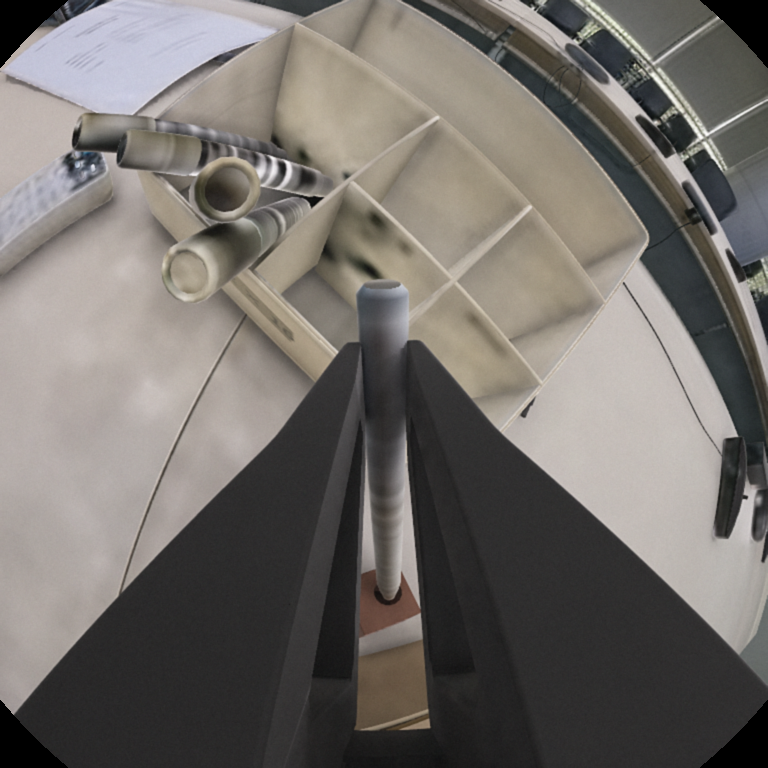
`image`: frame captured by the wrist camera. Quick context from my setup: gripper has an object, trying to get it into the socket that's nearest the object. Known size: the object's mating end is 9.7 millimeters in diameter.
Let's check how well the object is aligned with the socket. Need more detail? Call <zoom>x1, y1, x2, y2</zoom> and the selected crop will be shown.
<zoom>350, 540, 450, 640</zoom>
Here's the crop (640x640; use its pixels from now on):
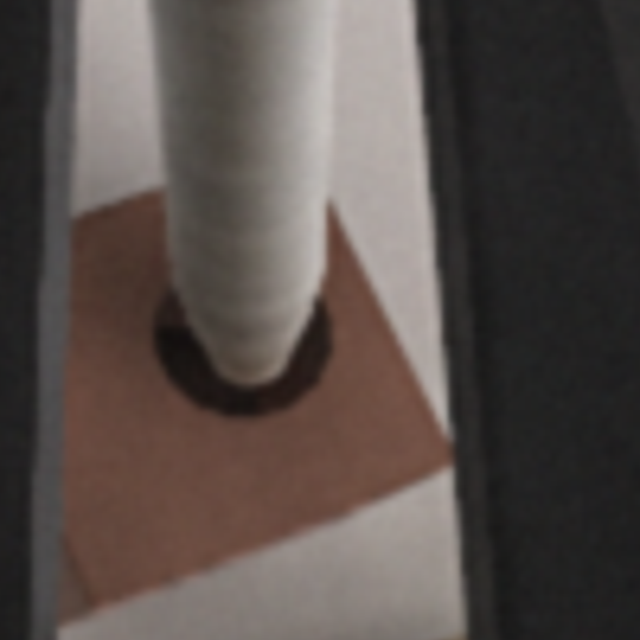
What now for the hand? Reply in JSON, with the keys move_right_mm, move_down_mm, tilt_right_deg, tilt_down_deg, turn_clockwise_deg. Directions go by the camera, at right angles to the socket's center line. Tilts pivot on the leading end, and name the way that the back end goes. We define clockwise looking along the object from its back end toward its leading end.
{"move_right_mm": -0.1, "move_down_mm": -1.9, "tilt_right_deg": 10, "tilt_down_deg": 11, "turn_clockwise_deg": 0}
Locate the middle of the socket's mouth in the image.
(243, 333)
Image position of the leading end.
(249, 354)
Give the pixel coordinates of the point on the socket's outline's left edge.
(152, 330)
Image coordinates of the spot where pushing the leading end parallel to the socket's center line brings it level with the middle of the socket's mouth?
(245, 358)
